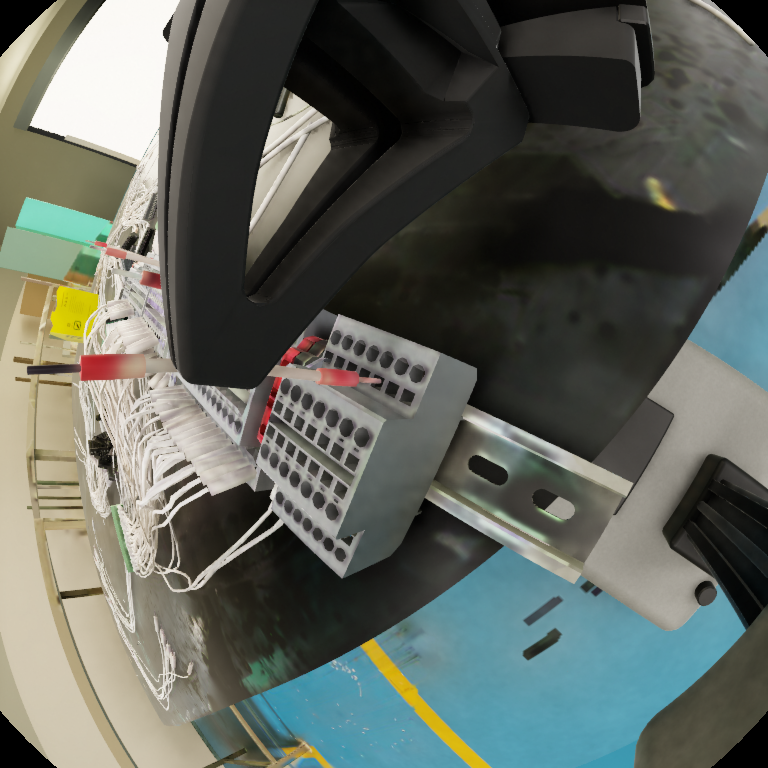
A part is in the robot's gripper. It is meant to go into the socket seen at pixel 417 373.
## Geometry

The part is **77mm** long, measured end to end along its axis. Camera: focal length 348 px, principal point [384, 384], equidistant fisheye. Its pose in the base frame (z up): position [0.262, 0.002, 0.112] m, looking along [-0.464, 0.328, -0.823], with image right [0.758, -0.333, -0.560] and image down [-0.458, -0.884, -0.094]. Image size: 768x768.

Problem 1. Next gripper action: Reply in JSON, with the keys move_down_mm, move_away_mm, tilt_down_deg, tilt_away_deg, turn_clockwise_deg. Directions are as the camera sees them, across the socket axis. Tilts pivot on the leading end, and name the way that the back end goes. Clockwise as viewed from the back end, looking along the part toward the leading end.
{"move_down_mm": -3.8, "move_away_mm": -9.6, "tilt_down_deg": -5, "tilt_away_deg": -1, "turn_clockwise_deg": 0}
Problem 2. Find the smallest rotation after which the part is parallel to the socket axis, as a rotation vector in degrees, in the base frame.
[-3, 4, 0]
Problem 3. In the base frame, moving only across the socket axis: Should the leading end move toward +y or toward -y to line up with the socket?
-y
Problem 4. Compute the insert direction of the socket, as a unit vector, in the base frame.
[0.00, 0.00, -1.00]
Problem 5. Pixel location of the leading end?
[379, 381]
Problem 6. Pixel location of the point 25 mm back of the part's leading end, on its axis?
[305, 379]
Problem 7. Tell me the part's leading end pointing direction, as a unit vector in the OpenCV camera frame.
[0.60, 0.01, 0.80]
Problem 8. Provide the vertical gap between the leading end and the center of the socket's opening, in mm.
2
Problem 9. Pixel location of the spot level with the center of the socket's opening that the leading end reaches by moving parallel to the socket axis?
[383, 381]
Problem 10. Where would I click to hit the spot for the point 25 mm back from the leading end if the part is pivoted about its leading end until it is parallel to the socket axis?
[308, 368]
